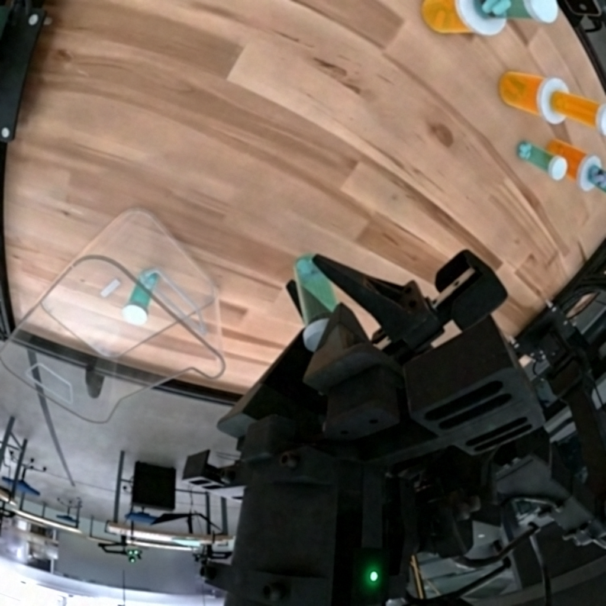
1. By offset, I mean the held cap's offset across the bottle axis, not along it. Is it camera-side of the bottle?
No.

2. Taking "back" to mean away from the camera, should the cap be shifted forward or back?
forward

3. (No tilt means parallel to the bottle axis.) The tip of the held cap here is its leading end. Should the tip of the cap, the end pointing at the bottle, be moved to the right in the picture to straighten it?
No

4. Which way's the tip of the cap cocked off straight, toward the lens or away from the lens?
Toward

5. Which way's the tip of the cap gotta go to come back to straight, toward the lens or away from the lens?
Away
